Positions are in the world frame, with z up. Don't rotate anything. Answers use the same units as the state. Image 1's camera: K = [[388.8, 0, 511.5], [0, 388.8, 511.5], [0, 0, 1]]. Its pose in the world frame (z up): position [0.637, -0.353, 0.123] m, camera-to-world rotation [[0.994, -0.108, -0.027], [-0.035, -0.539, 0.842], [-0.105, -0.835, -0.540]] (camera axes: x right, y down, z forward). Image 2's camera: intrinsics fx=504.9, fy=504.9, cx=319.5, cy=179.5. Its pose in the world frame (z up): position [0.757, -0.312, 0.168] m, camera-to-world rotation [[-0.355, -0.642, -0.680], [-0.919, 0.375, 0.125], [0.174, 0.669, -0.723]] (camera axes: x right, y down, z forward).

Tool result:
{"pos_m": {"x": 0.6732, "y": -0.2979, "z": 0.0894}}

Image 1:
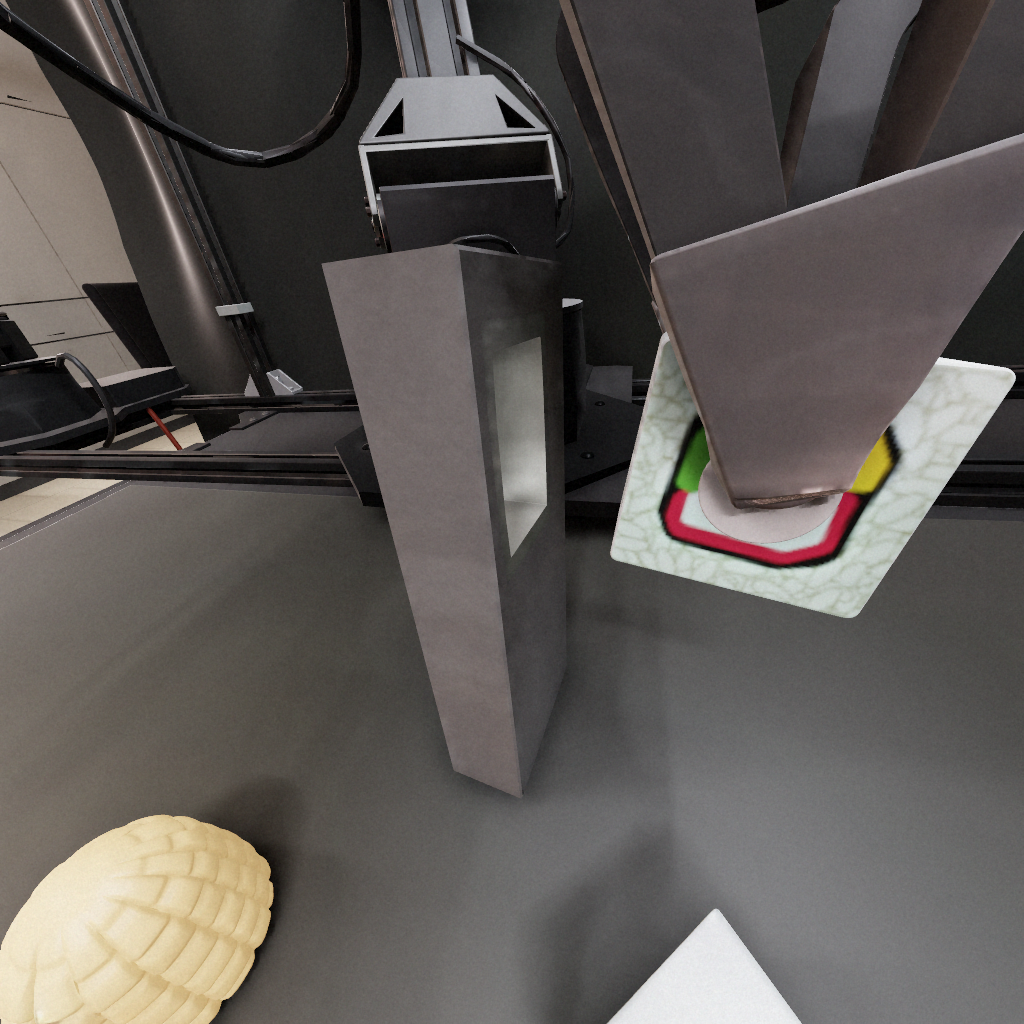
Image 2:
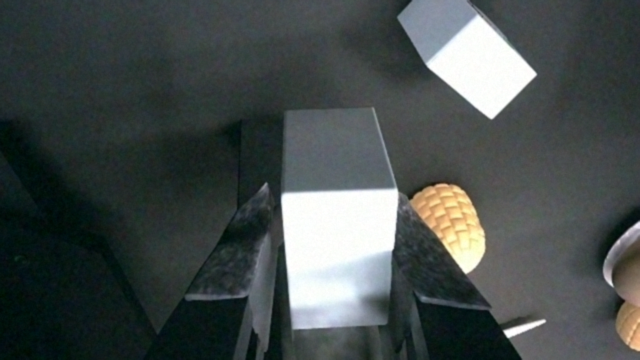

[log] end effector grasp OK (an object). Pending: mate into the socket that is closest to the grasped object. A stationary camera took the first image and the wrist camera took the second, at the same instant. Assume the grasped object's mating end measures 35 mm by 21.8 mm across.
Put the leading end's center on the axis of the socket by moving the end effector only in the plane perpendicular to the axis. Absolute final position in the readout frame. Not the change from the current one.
{"x": 0.6727, "y": -0.2990, "z": 0.0880}
